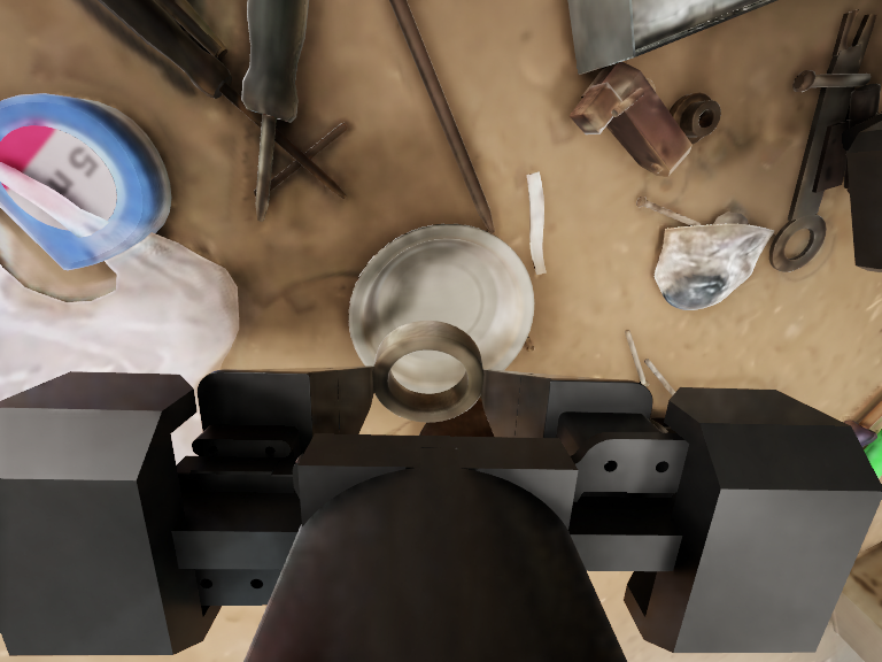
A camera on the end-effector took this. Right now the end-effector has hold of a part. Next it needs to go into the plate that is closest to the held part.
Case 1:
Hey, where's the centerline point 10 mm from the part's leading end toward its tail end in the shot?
x=428, y=378
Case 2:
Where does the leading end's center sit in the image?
x=428, y=364
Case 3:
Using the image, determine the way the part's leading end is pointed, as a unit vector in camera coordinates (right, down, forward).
[-0.02, -0.55, 0.83]
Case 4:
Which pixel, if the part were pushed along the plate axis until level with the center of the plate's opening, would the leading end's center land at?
x=418, y=329
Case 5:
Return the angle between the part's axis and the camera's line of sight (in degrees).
39°
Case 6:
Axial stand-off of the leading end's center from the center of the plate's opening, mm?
37.9 mm
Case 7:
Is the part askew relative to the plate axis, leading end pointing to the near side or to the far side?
Near side
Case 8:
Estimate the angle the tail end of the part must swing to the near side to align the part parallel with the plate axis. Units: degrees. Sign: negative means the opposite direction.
4
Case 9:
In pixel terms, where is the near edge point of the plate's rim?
x=415, y=237
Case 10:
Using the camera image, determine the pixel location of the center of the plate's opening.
x=445, y=320
